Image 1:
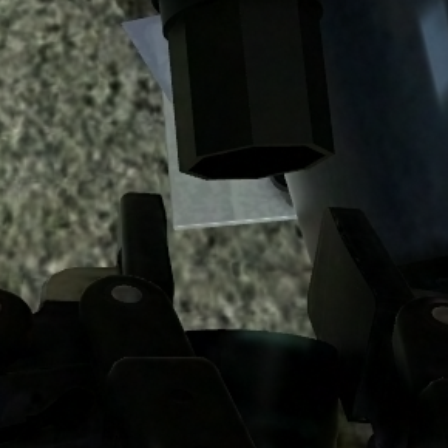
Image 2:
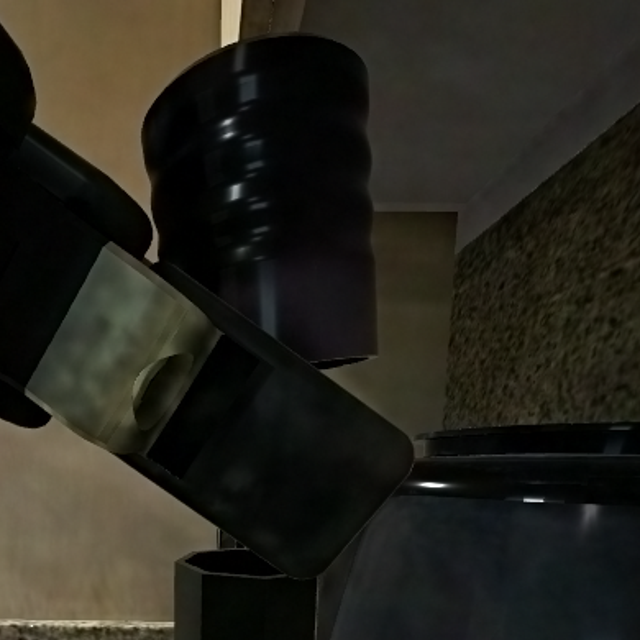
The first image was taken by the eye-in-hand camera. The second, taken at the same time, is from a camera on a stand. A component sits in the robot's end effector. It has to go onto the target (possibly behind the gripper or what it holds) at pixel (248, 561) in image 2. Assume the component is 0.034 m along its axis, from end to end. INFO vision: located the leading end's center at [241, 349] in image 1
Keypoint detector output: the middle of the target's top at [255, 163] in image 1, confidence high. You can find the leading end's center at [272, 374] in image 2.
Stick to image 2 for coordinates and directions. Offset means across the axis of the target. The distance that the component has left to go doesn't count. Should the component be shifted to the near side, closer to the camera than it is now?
No
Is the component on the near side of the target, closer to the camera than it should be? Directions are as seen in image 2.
Yes
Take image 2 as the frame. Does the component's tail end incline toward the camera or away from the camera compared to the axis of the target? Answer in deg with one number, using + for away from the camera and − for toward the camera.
-8
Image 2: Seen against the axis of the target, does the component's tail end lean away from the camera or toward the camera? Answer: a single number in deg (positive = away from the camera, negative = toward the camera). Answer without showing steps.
-8
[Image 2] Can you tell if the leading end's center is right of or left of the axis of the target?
Right
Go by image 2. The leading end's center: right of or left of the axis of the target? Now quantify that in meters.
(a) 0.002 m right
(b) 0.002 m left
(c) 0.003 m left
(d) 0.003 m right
d
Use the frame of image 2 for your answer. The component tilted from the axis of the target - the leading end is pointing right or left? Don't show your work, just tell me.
Right
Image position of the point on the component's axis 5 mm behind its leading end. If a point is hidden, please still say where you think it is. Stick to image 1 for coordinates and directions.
[241, 378]
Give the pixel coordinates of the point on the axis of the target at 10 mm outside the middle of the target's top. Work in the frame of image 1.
[261, 221]
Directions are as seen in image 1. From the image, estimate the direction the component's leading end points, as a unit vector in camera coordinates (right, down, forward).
[0.08, -0.95, 0.30]
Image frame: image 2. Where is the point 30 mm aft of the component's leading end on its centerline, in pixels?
[251, 152]
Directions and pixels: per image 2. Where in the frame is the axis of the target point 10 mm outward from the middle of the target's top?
[250, 504]
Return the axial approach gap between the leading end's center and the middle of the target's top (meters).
0.031 m
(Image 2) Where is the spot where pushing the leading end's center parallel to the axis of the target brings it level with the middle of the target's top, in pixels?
[266, 567]
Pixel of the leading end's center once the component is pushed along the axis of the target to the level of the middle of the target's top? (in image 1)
[224, 169]
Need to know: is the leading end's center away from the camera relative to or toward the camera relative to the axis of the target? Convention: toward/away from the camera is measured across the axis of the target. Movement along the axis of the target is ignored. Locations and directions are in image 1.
Away
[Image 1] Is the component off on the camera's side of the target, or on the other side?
the other side
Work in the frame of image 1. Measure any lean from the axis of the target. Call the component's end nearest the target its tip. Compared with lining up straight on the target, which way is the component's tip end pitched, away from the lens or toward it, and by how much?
Away from the lens, 9°
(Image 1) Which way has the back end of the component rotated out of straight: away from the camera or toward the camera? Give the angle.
Toward the camera, 9°
